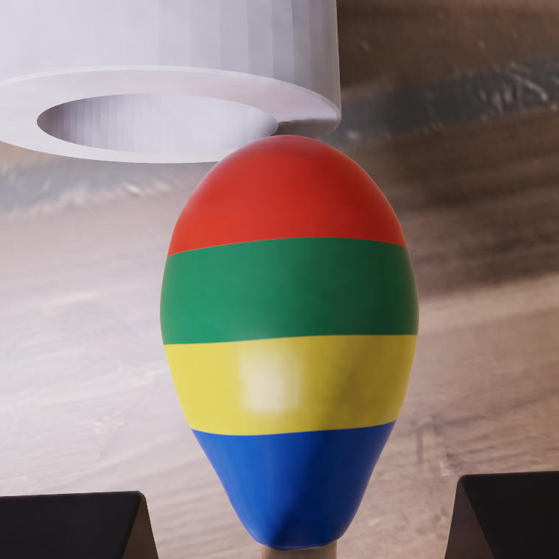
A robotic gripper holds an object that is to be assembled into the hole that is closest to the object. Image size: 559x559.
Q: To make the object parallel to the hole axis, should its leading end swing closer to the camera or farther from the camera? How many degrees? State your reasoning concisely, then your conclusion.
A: If it were straight, the object would be seen about 77° from end-on
It's seen about 71° from end-on
Its tail end leans 77 - 71 = 6° closer to the camera, so its leading end points farther from the camera
=> 6° closer
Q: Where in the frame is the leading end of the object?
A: [282, 140]
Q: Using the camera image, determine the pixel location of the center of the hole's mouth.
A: [161, 128]
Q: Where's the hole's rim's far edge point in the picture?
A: [170, 153]
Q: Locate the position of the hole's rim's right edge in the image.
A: [278, 127]
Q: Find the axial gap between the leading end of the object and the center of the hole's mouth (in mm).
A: 3.7
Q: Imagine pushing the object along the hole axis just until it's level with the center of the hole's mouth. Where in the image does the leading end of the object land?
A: [282, 125]
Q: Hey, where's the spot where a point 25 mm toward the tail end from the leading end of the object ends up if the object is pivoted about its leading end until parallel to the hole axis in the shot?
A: [286, 244]
